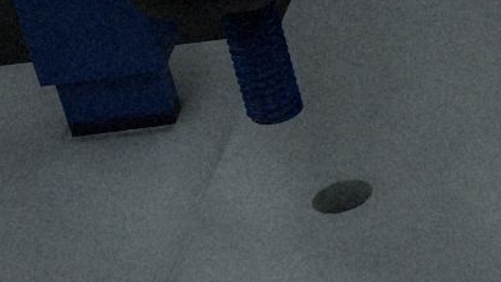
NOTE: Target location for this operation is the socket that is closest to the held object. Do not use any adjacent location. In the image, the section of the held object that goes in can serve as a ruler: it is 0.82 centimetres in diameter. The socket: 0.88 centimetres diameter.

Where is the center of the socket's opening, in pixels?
(341, 195)

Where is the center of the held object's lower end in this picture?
(275, 111)

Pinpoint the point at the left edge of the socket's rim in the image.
(312, 204)

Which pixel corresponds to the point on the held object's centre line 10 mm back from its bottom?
(258, 50)

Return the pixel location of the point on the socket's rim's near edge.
(346, 210)

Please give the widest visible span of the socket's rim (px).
61

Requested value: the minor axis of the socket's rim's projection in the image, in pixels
30

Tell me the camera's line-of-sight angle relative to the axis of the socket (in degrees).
61

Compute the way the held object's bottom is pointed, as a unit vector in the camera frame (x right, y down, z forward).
[0.23, 0.83, 0.51]

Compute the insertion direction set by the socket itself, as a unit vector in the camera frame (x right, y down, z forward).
[0.24, 0.83, 0.51]

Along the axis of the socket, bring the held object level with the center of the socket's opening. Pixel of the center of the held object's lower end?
(308, 220)

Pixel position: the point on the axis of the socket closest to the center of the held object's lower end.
(309, 86)

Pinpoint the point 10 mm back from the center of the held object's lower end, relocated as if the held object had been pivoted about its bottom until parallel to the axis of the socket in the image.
(257, 50)

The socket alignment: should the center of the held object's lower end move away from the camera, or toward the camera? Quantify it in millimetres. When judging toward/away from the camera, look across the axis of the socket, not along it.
4.3 mm away

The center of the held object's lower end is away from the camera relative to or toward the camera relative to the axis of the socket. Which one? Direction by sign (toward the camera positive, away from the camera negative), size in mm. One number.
4.3

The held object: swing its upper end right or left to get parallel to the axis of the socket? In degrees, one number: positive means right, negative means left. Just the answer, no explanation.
-1

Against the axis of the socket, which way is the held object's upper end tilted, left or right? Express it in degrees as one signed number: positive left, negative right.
-1

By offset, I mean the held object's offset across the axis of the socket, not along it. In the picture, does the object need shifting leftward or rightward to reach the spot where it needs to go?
It needs shifting rightward.

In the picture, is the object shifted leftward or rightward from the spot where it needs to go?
It's shifted leftward.
